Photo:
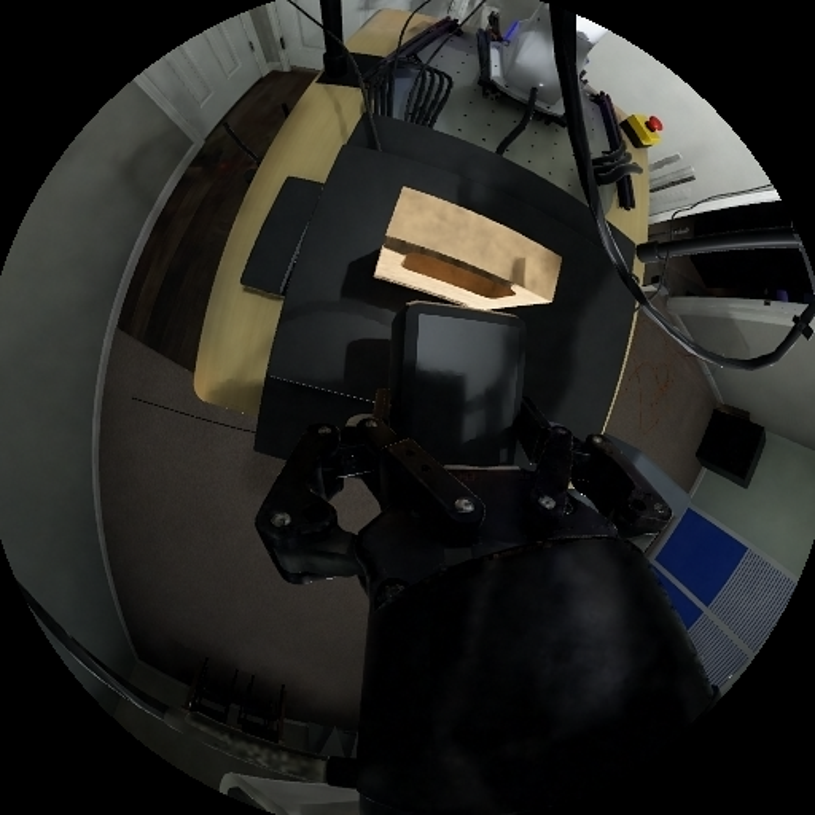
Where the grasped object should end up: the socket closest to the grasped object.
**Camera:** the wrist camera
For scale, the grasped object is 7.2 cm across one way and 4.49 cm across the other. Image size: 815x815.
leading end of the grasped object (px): [458, 311]
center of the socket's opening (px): [456, 277]
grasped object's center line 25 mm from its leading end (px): [456, 354]
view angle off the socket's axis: 74.6°
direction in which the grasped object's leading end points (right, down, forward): [0.06, -0.99, -0.14]
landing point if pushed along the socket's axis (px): [470, 271]
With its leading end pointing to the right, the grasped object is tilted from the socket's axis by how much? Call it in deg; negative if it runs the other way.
-13.1
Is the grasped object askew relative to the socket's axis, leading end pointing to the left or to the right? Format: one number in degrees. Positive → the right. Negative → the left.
-13.1
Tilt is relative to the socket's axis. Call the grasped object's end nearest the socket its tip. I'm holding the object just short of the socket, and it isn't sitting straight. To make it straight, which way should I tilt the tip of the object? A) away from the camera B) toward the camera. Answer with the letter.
B
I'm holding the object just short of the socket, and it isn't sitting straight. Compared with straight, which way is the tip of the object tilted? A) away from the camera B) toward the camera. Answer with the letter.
A
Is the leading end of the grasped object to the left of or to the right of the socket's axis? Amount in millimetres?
6.8 mm right
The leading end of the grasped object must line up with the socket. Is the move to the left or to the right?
left
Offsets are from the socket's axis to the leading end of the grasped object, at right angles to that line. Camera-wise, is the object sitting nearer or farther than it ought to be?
nearer
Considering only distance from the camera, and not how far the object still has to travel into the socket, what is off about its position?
It is too close to the camera
